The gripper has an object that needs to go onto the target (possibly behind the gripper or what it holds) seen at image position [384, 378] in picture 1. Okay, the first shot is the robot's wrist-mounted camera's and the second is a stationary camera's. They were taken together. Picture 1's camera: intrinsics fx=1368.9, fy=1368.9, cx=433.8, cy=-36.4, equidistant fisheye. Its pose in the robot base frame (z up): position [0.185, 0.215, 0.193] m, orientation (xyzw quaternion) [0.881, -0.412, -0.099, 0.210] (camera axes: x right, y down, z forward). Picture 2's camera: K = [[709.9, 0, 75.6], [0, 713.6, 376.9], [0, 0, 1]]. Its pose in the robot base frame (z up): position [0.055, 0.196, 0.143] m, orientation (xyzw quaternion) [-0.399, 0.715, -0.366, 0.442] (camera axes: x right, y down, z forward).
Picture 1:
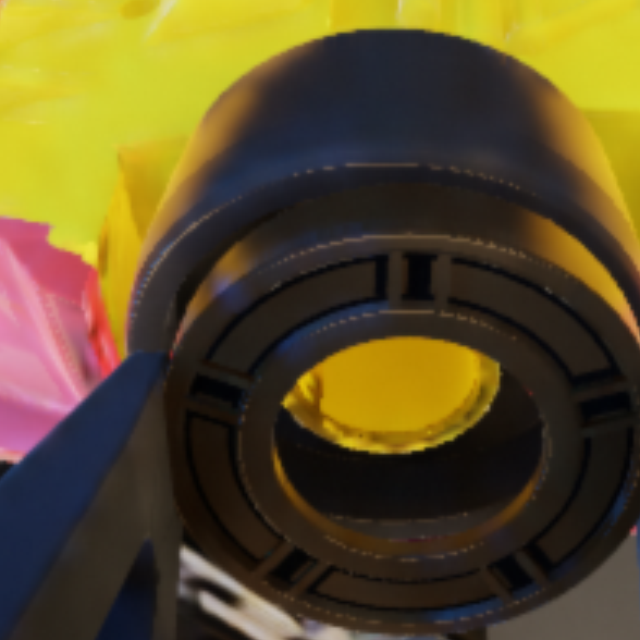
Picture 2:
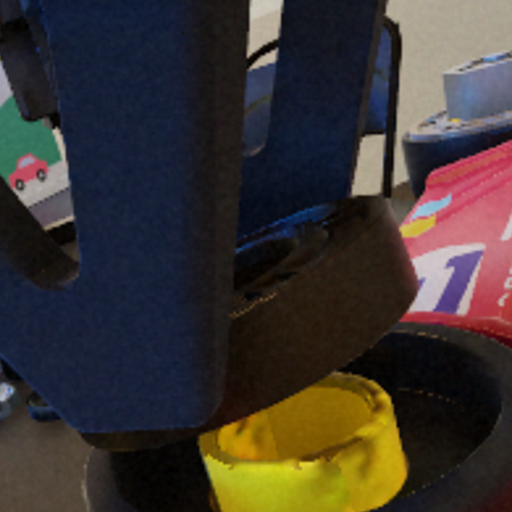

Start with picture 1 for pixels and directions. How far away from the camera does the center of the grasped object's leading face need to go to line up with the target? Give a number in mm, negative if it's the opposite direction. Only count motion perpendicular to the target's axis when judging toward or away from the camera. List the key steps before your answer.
Picture 1: leading end at [409, 394], target at [384, 378]
Picture 2: leading end at [236, 353], target at [289, 415]
Let g be the gap along the axis, d the offset away from picture 1's camera, and s the offset to the right in picture 1
s ≈ 2.1 mm
In picture 1 it looks 1.2 mm out along the axis: 0.7 g + 0.72 d - 0.01 s = 1.2
In picture 2 it looks 7.9 mm out along the axis: 0.88 g - 0.2 d + 0.42 s = 7.9
Solving: g = 6.8 mm, d = -5.0 mm
Answer: 5.0
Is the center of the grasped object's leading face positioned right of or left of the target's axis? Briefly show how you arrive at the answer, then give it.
Leading end at [409, 394], target at [384, 378]
Gap along the axis ≈ 6.8 mm
Pushed straight on, it lands at [410, 338]
Its miss has a component of 24.1 px right
Scale that way ≈ 11.65 px/mm
Offset = 24.1 / 11.65 = 2.1 mm
Answer: Right
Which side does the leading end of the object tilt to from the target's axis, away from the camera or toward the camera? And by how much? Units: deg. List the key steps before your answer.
Leading end at [409, 394]
10 mm back along its center line: [409, 466]
If it were straight, that would be at [407, 485]
The difference has a component of 16.8 px toward the camera
At about 8.66 px/mm, that's 16.8 / 8.66 = 1.9 mm
Its back end leans asin(1.9 / 10) = 11° that way, so its leading end points away from the camera
Answer: Away, 11°
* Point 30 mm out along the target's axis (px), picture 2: [211, 133]
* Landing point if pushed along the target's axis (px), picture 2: [252, 407]
